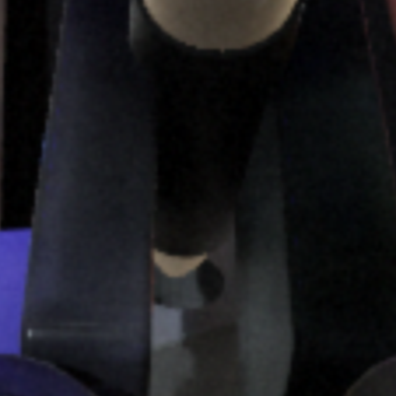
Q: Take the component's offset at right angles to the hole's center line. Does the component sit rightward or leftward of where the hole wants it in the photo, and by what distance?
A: Leftward, 0.7 mm

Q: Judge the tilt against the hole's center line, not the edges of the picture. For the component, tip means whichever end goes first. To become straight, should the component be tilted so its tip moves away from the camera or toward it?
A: It should be tilted so its tip moves toward the camera.

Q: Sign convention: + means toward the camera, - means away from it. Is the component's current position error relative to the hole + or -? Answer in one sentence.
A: The error is +.
